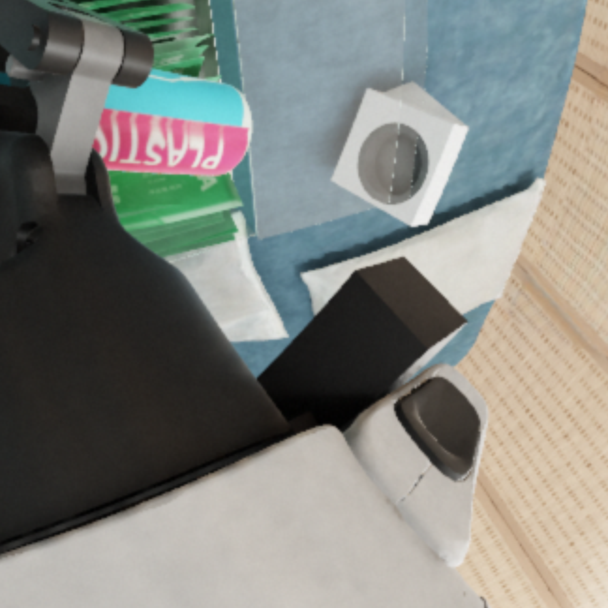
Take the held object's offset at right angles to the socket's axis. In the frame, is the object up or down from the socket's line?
It's up from the line in the frame.
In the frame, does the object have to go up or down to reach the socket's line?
It has to go down in the frame.
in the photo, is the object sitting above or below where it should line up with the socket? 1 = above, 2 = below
1
